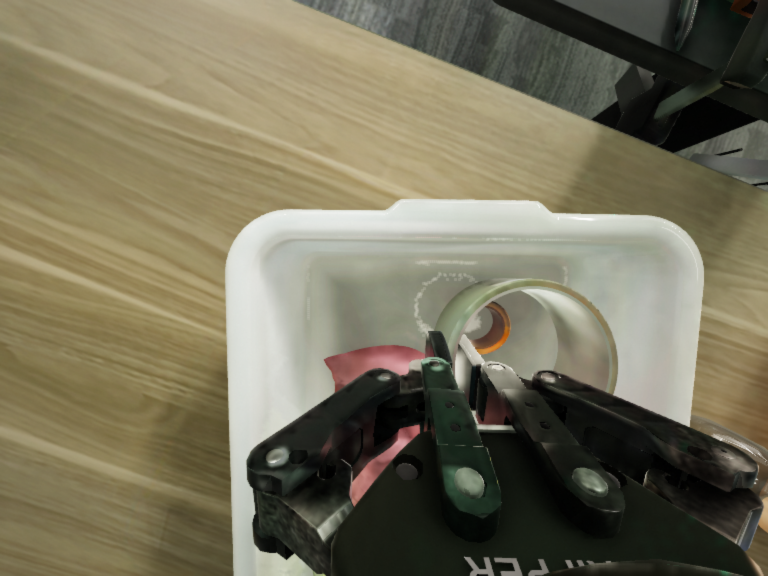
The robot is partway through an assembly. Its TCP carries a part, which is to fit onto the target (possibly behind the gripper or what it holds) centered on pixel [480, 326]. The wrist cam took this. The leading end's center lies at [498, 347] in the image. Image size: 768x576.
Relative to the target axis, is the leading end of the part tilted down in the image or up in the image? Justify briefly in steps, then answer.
Leading end at [498, 347]
30 mm back along its center line: [518, 359]
If it were straight, that would be at [518, 362]
The difference has a component of 3.2 px up in the image
At about 1.81 px/mm, that's 3.2 / 1.81 = 1.8 mm
Its back end leans asin(1.8 / 30) = 3° that way, so its leading end points down in the image
So: Down

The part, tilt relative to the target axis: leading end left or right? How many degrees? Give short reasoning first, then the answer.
Leading end at [498, 347]
30 mm back along its center line: [518, 359]
If it were straight, that would be at [518, 362]
The difference has a component of 0.3 px left
At about 1.87 px/mm, that's 0.3 / 1.87 = 0.2 mm
Its back end leans asin(0.2 / 30) = 0° that way
So: 0 degrees

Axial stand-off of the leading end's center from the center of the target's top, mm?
48.6 mm

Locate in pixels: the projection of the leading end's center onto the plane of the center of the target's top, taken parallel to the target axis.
[476, 329]
